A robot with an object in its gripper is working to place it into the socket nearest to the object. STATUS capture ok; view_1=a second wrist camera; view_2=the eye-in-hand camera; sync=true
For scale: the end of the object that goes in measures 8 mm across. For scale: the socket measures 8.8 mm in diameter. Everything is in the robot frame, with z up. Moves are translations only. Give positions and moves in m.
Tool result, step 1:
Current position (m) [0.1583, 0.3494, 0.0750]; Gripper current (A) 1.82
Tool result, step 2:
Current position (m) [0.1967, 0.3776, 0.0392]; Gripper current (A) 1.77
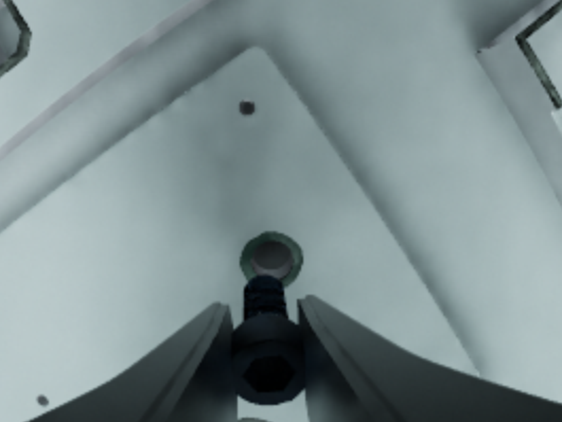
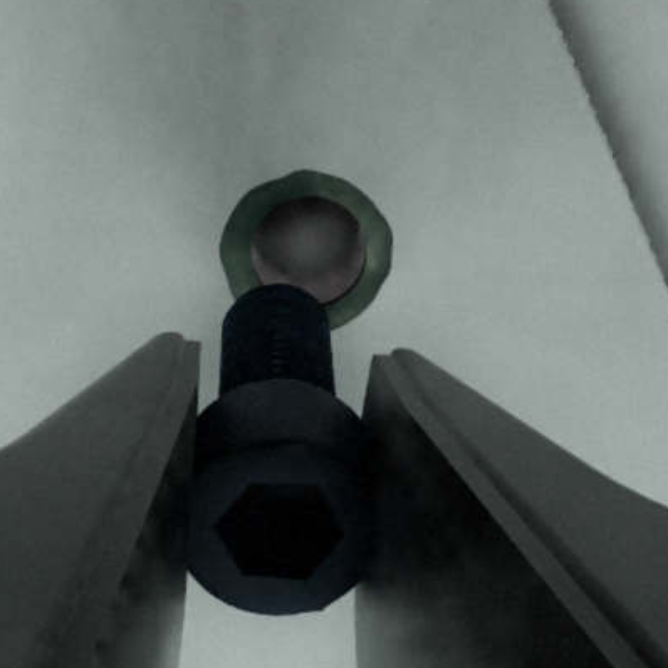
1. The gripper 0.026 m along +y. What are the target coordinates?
[0.1967, 0.4036, 0.0392]
